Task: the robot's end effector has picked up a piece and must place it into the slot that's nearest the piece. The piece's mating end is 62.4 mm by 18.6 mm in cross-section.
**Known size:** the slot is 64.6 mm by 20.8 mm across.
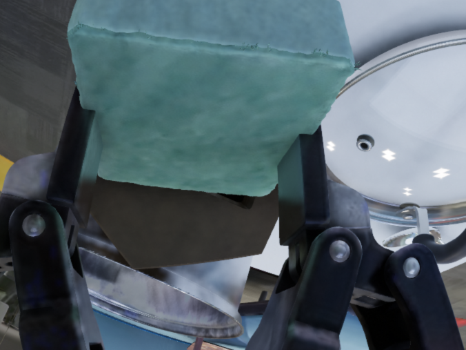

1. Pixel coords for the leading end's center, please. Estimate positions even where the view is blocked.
[184, 169]
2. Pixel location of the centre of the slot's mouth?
[186, 156]
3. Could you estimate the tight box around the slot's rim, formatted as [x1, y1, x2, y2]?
[104, 102, 265, 208]
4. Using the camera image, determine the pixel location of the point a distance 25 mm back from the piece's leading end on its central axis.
[191, 139]
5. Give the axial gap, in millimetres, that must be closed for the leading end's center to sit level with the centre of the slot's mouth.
Can't tell exactly from nearly end-on: about 1 to 19 mm. A look from the side would help.
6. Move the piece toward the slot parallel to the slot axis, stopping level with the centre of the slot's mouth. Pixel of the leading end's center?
[183, 167]
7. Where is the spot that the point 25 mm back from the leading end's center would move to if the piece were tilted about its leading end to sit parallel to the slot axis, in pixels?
[190, 177]
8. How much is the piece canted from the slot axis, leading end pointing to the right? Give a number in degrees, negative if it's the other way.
-1
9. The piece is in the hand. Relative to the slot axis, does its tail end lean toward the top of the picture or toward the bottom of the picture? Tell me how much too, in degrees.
Up, 28°
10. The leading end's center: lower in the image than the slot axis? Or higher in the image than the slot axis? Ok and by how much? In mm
Lower, 4.4 mm
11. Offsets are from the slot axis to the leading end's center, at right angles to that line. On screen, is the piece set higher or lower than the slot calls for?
lower
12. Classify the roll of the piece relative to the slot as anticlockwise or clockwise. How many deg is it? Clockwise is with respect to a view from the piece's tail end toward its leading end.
Anticlockwise, 18°
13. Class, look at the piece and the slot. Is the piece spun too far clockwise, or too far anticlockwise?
anticlockwise
